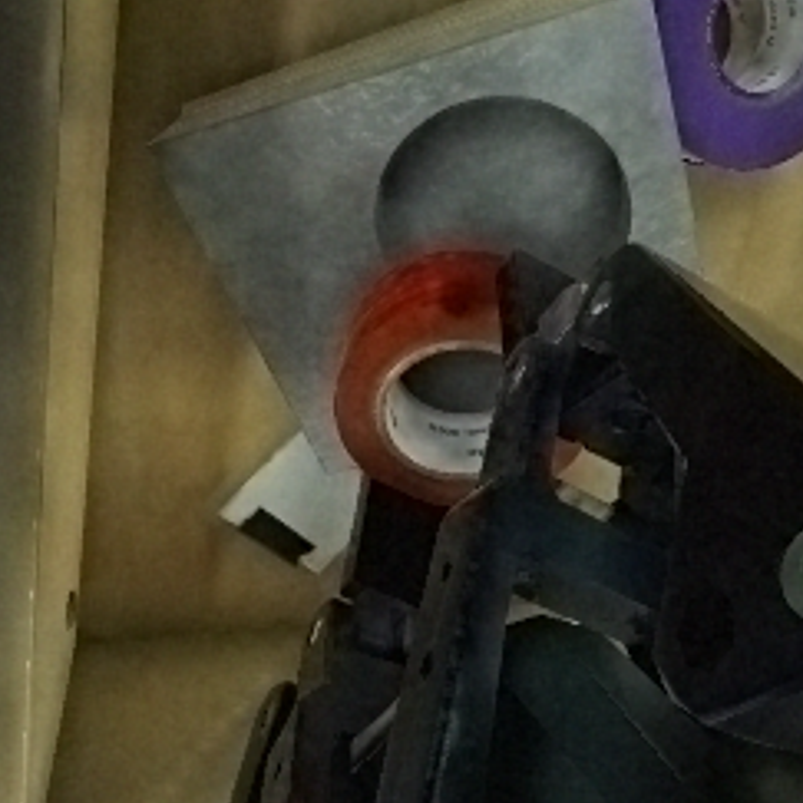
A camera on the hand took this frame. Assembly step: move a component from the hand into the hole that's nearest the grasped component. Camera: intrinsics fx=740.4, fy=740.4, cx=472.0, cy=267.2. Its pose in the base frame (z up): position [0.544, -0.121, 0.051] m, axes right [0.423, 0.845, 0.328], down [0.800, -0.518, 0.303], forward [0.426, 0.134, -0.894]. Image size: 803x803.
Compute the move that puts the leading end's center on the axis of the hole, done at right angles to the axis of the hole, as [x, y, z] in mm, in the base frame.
[-23.2, 17.8, 7.1]
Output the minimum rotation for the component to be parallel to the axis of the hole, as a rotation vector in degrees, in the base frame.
[0, -1, 0]
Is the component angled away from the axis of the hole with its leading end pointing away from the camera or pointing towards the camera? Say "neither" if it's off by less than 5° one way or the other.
neither
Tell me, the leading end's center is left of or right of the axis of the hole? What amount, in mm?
left, 8.0 mm
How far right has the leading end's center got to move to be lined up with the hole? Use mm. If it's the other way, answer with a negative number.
8.0
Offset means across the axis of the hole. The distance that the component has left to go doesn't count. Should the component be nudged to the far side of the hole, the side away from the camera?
No
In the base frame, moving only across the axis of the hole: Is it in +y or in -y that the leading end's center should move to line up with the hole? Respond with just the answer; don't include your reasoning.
+y
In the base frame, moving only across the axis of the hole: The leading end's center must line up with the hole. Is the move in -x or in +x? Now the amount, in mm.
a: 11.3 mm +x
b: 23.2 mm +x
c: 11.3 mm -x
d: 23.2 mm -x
d
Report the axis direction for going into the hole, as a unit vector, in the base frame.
[0.00, 0.37, -0.93]
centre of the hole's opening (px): (501, 225)
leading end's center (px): (464, 355)
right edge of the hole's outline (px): (632, 223)
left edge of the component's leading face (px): (343, 356)
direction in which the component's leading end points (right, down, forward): [0.00, -0.49, 0.87]
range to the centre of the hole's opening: 15.3 cm
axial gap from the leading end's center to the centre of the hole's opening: 5.1 mm
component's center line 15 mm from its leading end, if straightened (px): (463, 398)
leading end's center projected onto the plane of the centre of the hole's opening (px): (465, 342)
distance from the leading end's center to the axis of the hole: 30.1 mm
